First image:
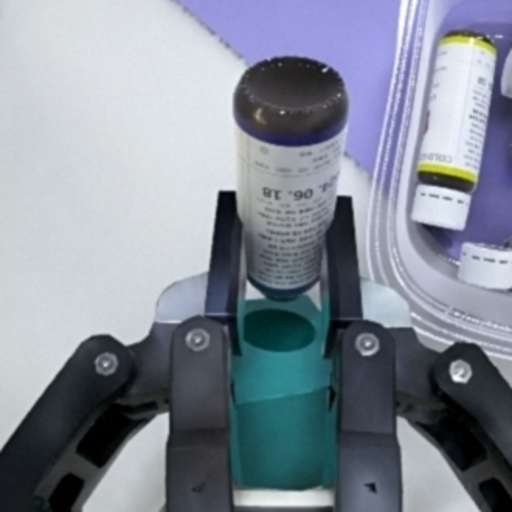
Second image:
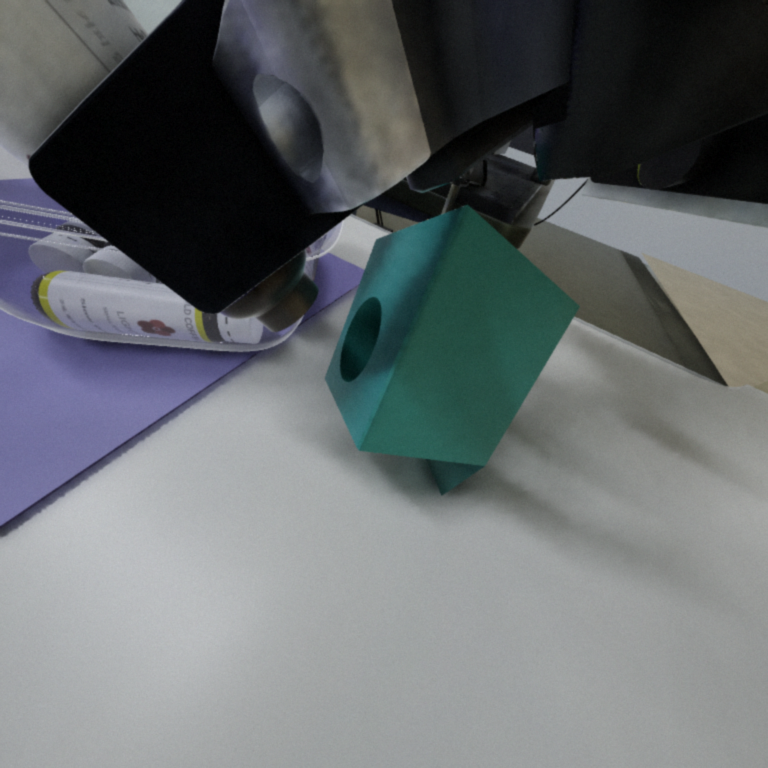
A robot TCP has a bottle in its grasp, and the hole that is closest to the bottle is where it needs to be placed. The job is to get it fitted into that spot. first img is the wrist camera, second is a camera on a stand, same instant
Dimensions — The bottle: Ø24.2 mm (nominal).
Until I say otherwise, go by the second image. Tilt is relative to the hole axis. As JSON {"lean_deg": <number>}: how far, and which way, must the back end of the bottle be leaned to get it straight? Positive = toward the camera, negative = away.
{"lean_deg": -16.4}

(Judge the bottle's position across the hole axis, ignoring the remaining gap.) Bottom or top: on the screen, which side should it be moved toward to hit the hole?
bottom

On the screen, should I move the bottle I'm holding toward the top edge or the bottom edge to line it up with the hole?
bottom

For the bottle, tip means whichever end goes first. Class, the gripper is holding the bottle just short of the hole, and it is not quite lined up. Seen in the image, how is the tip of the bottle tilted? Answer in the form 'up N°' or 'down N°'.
down 24.9°

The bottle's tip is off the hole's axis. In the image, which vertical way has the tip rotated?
Down
